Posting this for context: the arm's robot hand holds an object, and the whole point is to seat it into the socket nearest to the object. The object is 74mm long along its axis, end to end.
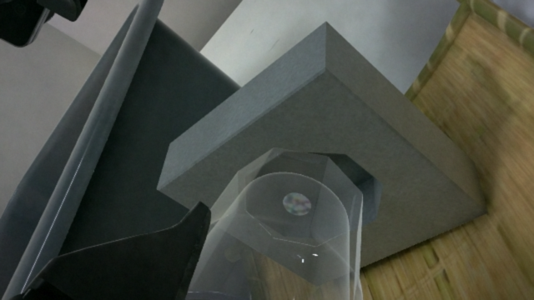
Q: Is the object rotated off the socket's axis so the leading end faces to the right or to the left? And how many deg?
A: Right, 10 deg
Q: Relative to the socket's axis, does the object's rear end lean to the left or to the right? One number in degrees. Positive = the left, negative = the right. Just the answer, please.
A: 10
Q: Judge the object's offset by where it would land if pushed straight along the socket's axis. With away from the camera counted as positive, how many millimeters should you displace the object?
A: 21.8 mm
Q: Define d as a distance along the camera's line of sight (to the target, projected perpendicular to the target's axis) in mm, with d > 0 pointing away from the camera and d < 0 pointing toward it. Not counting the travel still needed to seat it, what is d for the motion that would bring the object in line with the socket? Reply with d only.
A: 21.8
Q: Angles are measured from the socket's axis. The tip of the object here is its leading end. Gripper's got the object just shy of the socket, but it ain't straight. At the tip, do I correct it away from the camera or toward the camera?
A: Toward
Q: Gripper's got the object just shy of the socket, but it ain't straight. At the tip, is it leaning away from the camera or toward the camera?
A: Away
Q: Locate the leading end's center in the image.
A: [297, 201]
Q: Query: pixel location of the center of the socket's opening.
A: [312, 199]
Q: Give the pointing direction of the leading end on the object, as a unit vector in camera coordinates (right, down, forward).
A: [0.26, -0.56, 0.79]
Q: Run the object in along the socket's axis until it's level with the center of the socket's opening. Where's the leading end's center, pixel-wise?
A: [300, 163]
